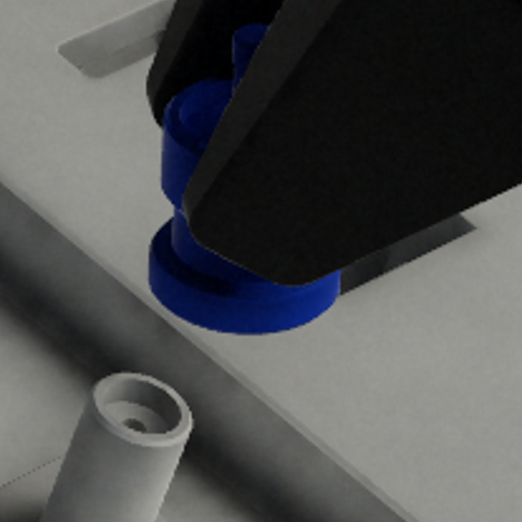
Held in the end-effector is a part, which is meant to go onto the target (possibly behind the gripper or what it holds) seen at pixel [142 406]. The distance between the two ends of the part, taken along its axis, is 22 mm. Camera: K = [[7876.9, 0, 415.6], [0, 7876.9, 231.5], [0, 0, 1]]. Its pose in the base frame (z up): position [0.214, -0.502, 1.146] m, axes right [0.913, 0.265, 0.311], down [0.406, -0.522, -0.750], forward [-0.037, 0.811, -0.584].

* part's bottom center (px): (243, 286)
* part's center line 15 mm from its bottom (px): (253, 115)
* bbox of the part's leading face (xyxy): [147, 235, 339, 338]
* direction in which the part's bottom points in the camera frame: [-0.06, 0.85, 0.52]
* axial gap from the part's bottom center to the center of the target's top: 14.4 mm
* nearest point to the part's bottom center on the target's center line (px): (197, 266)
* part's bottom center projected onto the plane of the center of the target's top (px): (187, 426)
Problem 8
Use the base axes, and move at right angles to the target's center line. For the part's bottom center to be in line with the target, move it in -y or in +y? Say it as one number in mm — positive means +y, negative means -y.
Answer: -0.1
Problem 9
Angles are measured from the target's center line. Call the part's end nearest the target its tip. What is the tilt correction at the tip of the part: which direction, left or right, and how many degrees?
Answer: Left, 16°
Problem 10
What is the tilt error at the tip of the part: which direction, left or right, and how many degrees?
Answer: Right, 16°
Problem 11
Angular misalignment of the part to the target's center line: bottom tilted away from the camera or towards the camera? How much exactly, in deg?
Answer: 3 degrees towards
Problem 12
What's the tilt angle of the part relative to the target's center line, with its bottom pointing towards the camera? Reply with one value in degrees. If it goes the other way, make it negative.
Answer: 3
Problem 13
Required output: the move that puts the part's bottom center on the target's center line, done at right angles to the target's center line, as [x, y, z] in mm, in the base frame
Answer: [-3.8, -0.1, 0.0]
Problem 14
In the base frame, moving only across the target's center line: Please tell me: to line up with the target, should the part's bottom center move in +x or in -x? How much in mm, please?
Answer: 3.8 mm -x
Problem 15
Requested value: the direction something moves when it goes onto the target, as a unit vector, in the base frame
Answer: [0.00, 0.00, -1.00]
